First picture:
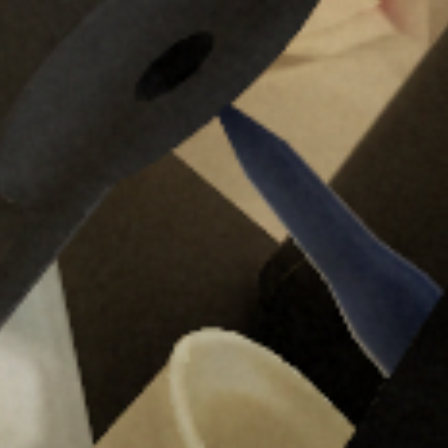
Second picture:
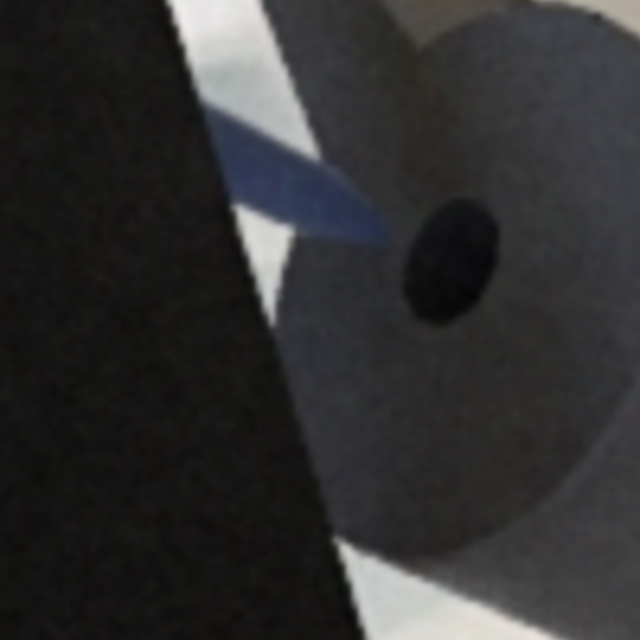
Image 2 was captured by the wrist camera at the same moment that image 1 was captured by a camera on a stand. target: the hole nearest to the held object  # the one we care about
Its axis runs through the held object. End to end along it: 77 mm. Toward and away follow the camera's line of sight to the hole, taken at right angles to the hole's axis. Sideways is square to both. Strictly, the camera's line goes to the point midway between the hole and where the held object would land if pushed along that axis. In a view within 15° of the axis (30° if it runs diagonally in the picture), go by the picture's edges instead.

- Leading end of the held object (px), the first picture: (223, 109)
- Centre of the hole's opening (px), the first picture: (174, 67)
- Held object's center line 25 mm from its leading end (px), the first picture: (376, 289)
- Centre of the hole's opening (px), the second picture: (450, 260)
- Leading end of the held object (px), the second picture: (385, 234)
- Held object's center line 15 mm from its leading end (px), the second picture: (240, 163)
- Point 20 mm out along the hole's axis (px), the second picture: (266, 165)
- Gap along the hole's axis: 8 mm
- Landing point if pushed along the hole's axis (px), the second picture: (457, 271)
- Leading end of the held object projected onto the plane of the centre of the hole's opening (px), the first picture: (180, 57)

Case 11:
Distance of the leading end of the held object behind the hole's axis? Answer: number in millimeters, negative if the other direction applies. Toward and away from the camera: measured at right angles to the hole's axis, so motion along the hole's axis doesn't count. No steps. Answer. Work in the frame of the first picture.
-1

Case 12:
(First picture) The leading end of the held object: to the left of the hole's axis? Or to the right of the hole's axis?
Right
